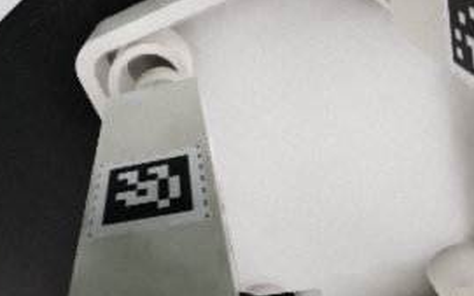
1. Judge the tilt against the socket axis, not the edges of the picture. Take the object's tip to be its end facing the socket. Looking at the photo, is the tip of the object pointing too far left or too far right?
It's pointing too far left.
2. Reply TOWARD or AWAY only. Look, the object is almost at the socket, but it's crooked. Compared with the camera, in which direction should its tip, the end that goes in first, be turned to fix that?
AWAY
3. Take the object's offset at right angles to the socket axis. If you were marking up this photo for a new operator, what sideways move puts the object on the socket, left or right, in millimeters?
Left, 5.1 mm
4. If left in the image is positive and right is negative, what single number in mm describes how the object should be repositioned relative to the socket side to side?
+5.1 mm
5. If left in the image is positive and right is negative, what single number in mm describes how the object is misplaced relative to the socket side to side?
-5.1 mm
